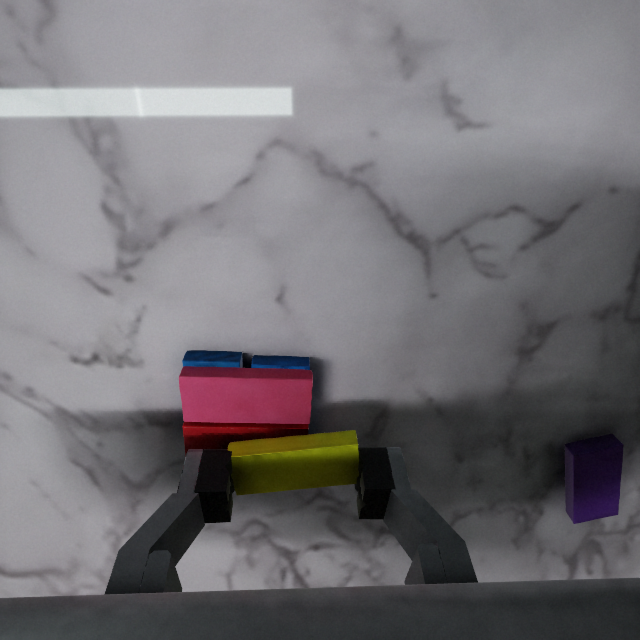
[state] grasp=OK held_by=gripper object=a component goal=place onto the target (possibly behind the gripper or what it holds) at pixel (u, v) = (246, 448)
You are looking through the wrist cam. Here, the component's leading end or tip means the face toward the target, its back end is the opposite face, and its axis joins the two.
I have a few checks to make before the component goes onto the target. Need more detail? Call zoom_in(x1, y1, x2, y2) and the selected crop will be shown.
zoom_in(60, 300, 400, 640)
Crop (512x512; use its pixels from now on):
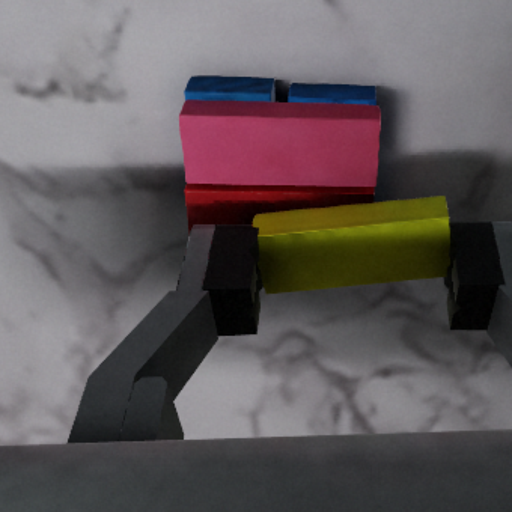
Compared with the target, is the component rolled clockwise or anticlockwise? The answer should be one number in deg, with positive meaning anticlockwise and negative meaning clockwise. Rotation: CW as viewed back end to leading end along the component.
8.0
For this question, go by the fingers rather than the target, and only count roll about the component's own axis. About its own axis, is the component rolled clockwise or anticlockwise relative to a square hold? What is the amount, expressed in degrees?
Anticlockwise, 7.2°
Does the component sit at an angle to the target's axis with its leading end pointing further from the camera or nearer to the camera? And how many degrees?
Nearer, 3.6°
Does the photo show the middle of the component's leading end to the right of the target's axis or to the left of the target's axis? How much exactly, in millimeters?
Right, 17.1 mm
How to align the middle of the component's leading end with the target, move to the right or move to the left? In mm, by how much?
Left, 17.1 mm
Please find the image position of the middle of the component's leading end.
(354, 233)
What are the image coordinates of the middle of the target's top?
(280, 224)
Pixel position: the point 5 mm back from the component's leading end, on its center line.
(354, 251)
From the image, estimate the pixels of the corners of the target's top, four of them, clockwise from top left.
(182, 190), (375, 193), (371, 255), (190, 253)
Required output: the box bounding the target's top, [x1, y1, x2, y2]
[182, 190, 375, 255]
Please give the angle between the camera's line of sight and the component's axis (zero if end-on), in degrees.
48.7°
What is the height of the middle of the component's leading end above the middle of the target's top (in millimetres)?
3.3 mm
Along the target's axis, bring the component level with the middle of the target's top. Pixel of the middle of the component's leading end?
(354, 223)
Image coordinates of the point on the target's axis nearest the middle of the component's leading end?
(279, 234)
